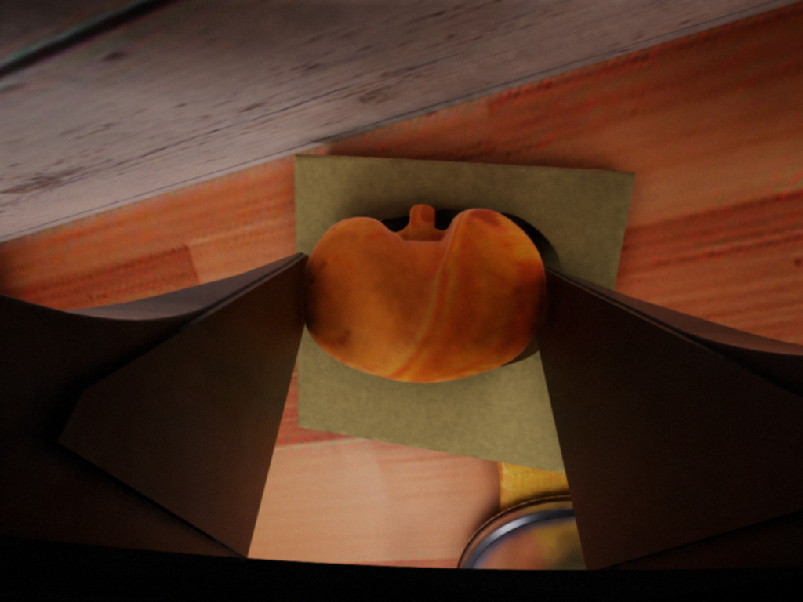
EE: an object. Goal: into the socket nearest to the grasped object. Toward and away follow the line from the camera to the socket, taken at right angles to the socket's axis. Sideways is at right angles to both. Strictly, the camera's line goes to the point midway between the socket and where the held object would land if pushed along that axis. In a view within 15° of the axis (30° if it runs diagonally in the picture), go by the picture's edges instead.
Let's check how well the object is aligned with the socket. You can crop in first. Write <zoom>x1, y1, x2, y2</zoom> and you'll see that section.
<zoom>290, 40, 770, 520</zoom>
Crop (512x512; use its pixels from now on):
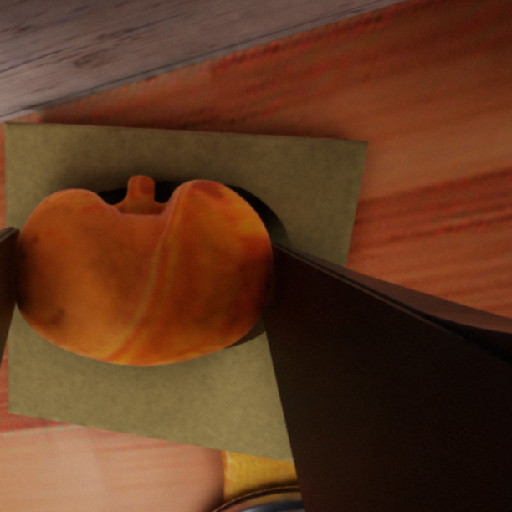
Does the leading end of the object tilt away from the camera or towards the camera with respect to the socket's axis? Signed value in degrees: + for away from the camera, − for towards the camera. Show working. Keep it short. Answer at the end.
Leading end at (140, 268)
20 mm back along its center line: (145, 287)
If it were straight, that would be at (124, 291)
The difference has a component of 13.7 px towards the camera
At about 4.15 px/mm, that's 13.7 / 4.15 = 3.3 mm
Its rear end leans asin(3.3 / 20) = 9° that way, so its leading end points away from the camera
Final answer: 9
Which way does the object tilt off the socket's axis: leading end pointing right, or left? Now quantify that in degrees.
Left, 10°
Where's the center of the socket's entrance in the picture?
(168, 271)
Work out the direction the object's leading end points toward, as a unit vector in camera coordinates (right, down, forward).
[-0.01, -0.23, 0.97]
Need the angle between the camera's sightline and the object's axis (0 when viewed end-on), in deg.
12°
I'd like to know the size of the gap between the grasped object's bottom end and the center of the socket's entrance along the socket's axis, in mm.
8.9 mm
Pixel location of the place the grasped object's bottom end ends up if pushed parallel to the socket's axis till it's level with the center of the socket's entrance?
(146, 260)
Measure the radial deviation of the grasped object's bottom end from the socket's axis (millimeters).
6.7 mm
